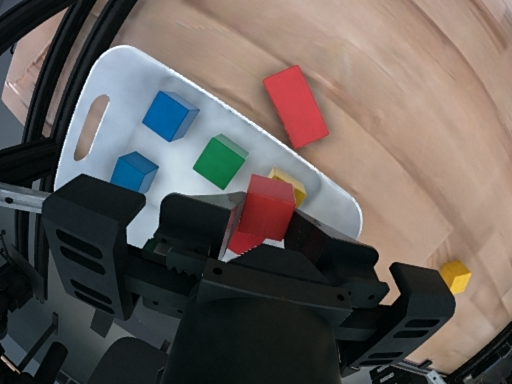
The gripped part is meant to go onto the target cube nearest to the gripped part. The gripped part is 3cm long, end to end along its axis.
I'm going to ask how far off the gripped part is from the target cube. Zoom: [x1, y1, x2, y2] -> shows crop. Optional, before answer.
[230, 140, 350, 260]
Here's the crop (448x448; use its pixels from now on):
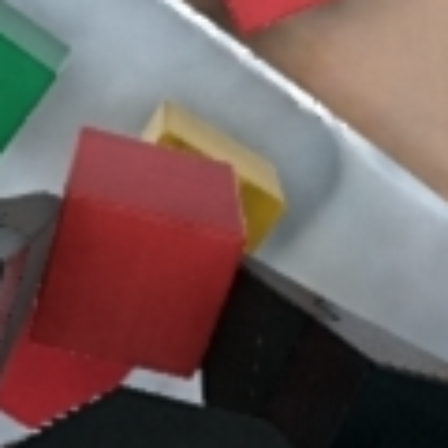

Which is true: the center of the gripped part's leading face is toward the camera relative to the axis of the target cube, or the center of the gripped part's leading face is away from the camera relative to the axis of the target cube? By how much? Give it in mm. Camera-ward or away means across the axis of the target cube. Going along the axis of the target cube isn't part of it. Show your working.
Leading end at (138, 211), target cube at (187, 227)
Gap along the axis ≈ 9.0 mm
Pushed straight on, it lands at (139, 196)
Its miss has a component of 30.7 px toward the camera
Scale that way ≈ 4.6 px/mm
Offset = 30.7 / 4.6 = 6.7 mm
So: toward, 6.7 mm

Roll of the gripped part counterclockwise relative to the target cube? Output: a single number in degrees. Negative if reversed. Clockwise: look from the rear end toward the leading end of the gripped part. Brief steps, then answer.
Across its leading end, its midline runs from (62, 192) to (212, 230)
Matched to the target cube, that would run from (70, 173) to (202, 247)
So it's rolled about 16° counterclockwise
So: 16

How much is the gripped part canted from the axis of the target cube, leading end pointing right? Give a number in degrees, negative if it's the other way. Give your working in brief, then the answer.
Leading end at (138, 211)
30 mm back along its center line: (133, 294)
If it were straight, that would be at (131, 275)
The difference has a component of 2.4 px right
At about 6.11 px/mm, that's 2.4 / 6.11 = 0.4 mm
Its rear end leans asin(0.4 / 30) = 1° that way, so its leading end points left
So: -1

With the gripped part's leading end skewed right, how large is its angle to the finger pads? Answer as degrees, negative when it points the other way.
0

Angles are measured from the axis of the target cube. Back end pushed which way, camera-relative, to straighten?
Toward the camera.

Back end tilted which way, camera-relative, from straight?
Away from the camera.

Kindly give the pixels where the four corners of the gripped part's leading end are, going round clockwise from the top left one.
(80, 122), (235, 162), (190, 293), (45, 257)

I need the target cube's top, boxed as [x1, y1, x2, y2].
[86, 129, 289, 319]

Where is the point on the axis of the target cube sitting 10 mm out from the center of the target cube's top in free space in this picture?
(188, 246)

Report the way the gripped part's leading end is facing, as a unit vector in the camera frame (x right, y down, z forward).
[0.06, -0.44, 0.90]
